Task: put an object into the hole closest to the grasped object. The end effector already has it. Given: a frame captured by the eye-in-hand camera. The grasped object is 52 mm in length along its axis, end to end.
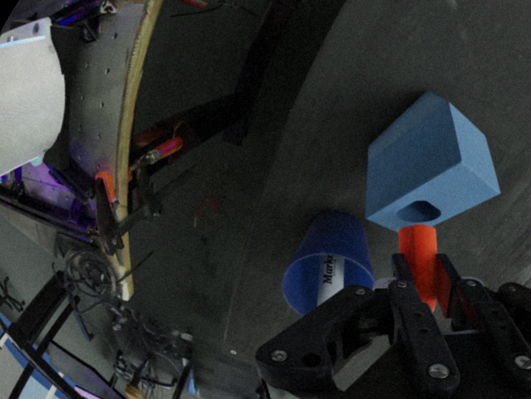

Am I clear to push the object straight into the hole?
Not yet. Swing the object's tail end 7° towards the camera, pivoting on its leading end. Move the object 2 mm right and 4 mm towards the camera. Then push it straight in.
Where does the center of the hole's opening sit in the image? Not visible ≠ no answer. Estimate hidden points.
[418, 213]
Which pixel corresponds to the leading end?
[417, 229]
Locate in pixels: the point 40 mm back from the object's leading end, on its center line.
[420, 295]
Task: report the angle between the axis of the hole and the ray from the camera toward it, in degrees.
59°
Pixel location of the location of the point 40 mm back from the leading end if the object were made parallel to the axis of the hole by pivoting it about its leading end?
[419, 293]
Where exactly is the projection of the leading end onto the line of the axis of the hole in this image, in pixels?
[419, 226]
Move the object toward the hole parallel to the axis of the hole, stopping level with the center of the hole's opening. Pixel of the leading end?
[416, 216]
